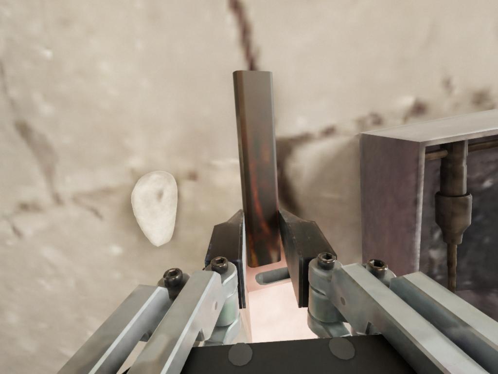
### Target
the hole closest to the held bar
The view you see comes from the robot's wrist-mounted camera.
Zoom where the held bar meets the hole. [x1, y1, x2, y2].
[180, 110, 390, 320]
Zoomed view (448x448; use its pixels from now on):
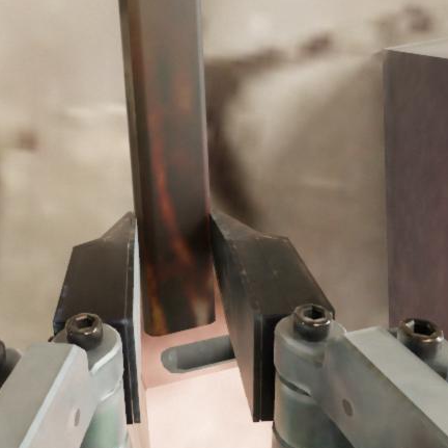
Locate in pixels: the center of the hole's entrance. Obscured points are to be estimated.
(209,352)
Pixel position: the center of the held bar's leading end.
(179,323)
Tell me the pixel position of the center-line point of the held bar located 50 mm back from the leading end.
(168,138)
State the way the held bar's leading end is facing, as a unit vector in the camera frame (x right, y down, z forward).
[0.07, 0.98, 0.20]
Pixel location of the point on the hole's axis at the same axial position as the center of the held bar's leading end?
(208,337)
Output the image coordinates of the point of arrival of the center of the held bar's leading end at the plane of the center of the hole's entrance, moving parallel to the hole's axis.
(180,337)
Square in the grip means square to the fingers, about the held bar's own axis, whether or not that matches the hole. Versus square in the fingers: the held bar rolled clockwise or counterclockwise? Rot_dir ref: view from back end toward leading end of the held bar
Counterclockwise
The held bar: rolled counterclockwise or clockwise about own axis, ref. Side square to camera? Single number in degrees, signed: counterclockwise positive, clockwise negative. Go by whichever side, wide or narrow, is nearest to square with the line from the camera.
21
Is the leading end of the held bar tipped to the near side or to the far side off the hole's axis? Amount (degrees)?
Near side, 5°
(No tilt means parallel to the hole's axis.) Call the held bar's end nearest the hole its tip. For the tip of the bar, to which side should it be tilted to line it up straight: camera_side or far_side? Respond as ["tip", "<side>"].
["tip", "far_side"]
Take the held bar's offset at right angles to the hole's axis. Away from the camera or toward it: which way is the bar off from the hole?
away
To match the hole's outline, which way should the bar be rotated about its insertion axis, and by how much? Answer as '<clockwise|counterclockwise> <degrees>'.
clockwise 6
